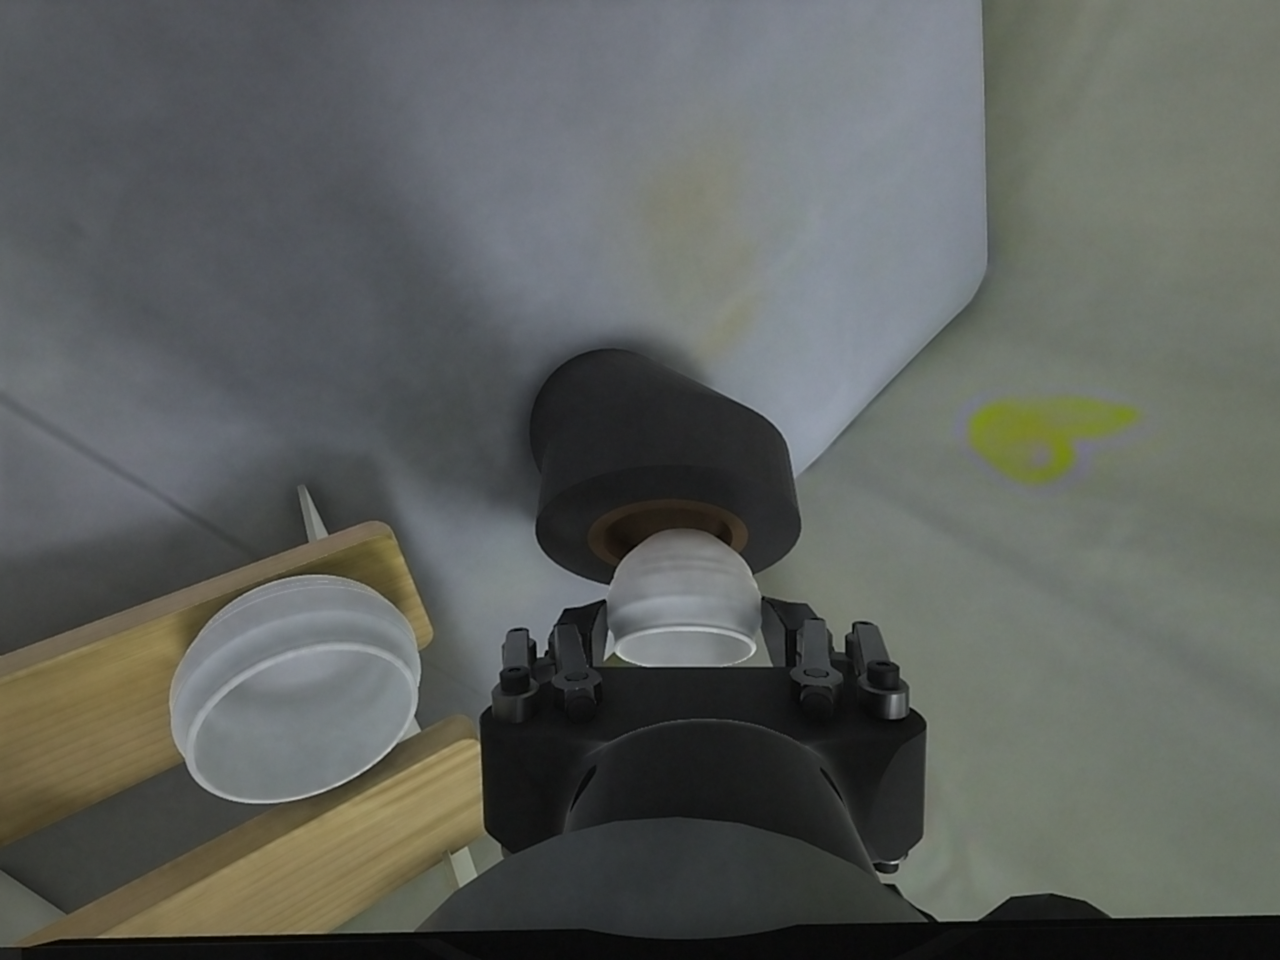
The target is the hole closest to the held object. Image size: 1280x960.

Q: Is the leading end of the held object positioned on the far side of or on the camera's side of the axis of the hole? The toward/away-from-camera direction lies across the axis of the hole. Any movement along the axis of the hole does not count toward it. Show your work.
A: Leading end at (681, 544), hole at (667, 541)
Gap along the axis ≈ 4.0 mm
Pushed straight in, it lands at (681, 536)
Its miss has a component of 4.2 px towards the camera
Scale that way ≈ 1.09 px/mm
Offset = 4.2 / 1.09 = 3.9 mm
Final answer: camera's side
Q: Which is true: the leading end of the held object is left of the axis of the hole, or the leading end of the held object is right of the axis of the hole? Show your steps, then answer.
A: Leading end at (681, 544), hole at (667, 541)
Gap along the axis ≈ 4.0 mm
Pushed straight in, it lands at (681, 536)
Its miss has a component of 14.1 px right
Scale that way ≈ 2.34 px/mm
Offset = 14.1 / 2.34 = 6.0 mm
Final answer: right
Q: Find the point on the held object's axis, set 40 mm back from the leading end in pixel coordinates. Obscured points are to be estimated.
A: (684, 639)
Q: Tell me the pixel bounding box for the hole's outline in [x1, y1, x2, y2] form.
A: [602, 507, 732, 568]
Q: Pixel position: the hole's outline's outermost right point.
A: (732, 539)
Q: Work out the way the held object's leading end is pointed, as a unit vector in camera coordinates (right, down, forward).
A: [0.02, -0.84, 0.54]
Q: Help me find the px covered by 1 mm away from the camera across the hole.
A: 1.1
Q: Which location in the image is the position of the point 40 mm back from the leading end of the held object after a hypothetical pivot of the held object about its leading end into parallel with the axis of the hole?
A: (685, 638)
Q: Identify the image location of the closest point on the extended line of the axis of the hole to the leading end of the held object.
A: (667, 549)
